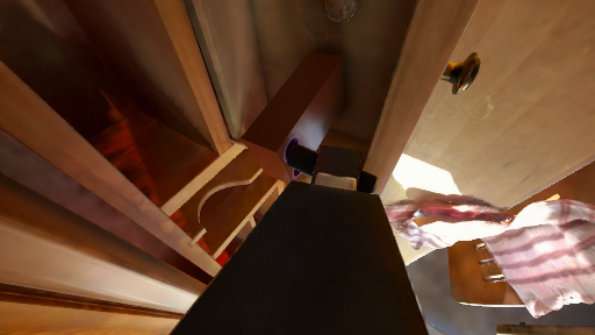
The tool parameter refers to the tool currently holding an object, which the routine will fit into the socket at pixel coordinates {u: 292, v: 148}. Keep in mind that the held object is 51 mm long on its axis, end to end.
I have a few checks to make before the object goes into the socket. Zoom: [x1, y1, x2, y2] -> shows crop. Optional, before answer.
[240, 60, 410, 230]
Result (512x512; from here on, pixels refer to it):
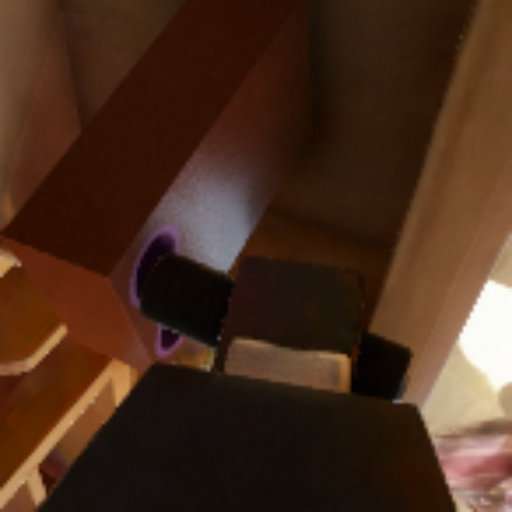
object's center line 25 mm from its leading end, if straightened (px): (269,327)
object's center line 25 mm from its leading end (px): (271,329)
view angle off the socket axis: 62 degrees
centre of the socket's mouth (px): (155,266)
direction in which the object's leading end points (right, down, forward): [-0.87, -0.36, 0.34]
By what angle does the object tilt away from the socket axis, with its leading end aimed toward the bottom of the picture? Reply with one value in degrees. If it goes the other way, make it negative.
-1
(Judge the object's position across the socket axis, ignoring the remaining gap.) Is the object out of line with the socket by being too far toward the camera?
Yes
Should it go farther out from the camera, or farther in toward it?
Farther out from the camera, 8.3 mm.
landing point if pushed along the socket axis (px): (132,274)
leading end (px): (155,283)
